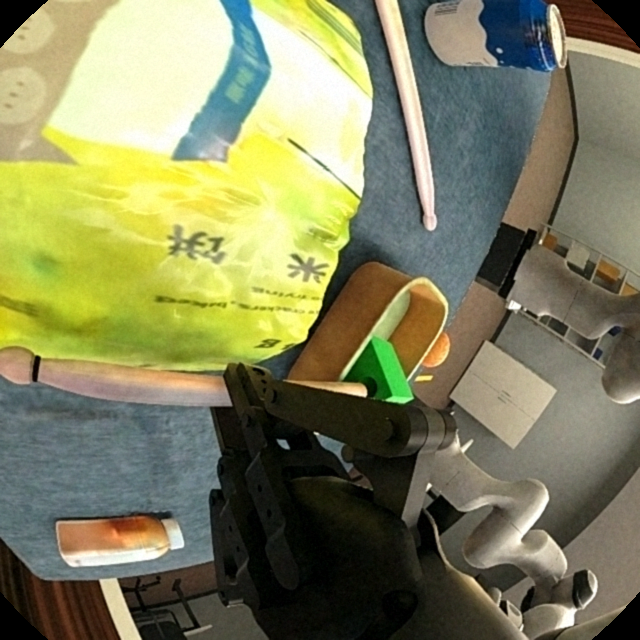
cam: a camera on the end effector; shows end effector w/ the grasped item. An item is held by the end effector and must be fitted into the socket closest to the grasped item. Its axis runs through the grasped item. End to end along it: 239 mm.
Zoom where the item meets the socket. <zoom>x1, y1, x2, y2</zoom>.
<zoom>320, 350, 420, 450</zoom>
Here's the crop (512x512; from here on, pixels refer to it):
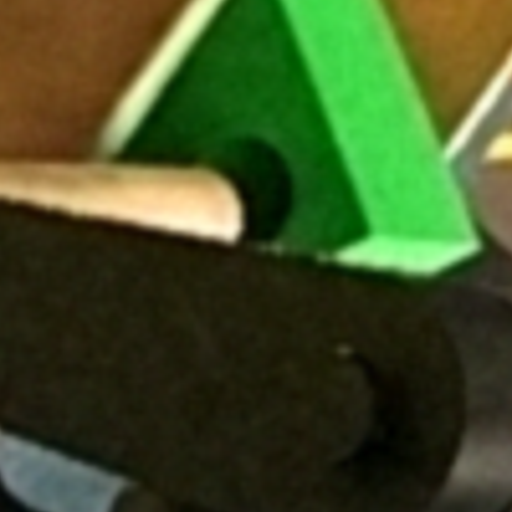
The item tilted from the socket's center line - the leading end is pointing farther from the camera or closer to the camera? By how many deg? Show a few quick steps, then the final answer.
If it were straight, the item would be seen about 31° from end-on
It's seen about 32° from end-on
Its back end leans 32 - 31 = 1° farther from the camera, so its leading end points closer to the camera
=> closer, 1°
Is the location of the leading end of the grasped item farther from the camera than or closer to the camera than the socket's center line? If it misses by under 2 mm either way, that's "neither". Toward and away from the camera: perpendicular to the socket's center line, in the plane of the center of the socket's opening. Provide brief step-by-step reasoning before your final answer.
Leading end at [210, 215], socket at [237, 196]
Gap along the axis ≈ 5.9 mm
Pushed straight in, it lands at [228, 217]
Its miss has a component of 5.8 px farther from the camera
Scale that way ≈ 5.16 px/mm
Offset = 5.8 / 5.16 = 1.1 mm
=> neither
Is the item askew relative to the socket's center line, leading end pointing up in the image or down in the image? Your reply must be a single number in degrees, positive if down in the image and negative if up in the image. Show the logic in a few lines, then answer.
Leading end at [210, 215]
10 mm back along its center line: [177, 216]
If it were straight, that would be at [178, 211]
The difference has a component of 5.1 px down in the image
At about 6.29 px/mm, that's 5.1 / 6.29 = 0.8 mm
Its back end leans asin(0.8 / 10) = 5° that way, so its leading end points up in the image
=> -5
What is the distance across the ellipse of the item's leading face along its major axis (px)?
78 px
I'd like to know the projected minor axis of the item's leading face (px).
67 px
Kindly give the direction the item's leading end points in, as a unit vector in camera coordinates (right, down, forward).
[0.64, 0.19, 0.74]
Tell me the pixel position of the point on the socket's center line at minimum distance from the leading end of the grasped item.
[219, 193]
